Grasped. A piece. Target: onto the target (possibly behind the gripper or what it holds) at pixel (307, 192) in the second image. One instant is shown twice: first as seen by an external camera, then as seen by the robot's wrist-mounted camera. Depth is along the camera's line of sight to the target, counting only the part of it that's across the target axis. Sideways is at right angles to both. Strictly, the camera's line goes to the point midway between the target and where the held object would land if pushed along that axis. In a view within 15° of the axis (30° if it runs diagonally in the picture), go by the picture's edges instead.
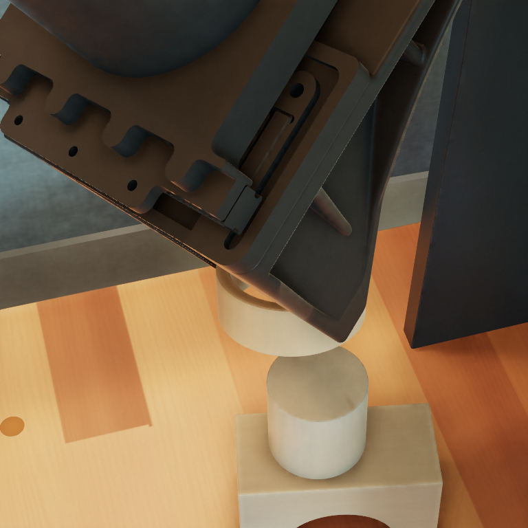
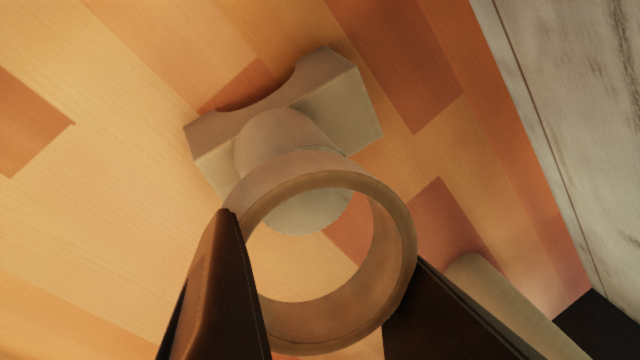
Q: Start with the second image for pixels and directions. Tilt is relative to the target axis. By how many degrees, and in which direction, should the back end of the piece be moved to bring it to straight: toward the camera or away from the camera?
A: 12°, away from the camera
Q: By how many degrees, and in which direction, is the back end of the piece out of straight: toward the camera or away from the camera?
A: 12°, toward the camera
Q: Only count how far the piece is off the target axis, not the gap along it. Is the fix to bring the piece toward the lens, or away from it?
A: Away from the lens, 6.9 mm.
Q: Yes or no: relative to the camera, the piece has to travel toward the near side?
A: No
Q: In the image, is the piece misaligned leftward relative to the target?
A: Yes
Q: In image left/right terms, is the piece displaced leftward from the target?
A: Yes
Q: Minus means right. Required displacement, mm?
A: -6.4 mm
